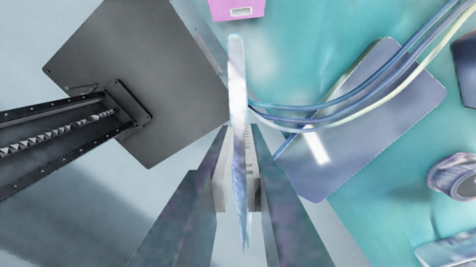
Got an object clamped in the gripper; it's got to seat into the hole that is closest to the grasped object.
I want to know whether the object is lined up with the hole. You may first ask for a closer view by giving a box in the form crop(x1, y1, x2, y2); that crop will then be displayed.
crop(200, 0, 310, 110)
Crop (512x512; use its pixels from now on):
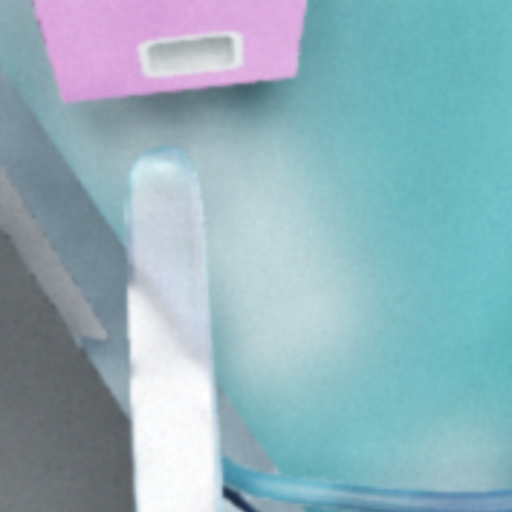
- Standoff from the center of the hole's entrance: 14.7 mm
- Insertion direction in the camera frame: [-0.07, -1.00, -0.01]
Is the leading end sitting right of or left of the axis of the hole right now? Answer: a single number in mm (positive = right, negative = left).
-5.0
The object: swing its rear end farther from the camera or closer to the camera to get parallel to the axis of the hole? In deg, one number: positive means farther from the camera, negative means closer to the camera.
1
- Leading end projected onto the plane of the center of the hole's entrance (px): (152, 40)
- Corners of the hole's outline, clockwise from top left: (146, 44), (234, 34), (234, 65), (150, 74)
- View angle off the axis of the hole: 53 degrees
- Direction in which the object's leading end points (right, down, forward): [-0.06, -1.00, 0.00]
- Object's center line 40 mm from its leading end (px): (178, 464)
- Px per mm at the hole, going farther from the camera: 5.7
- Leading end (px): (160, 155)
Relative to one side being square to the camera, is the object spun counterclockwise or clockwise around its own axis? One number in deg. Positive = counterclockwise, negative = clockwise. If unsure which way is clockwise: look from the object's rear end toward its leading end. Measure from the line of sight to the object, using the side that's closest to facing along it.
11
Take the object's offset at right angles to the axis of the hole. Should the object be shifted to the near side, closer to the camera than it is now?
No
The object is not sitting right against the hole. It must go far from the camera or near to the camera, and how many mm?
Far from the camera, by 3.1 mm.
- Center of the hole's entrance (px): (191, 55)
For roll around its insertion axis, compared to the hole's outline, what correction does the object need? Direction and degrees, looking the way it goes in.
Clockwise 9°
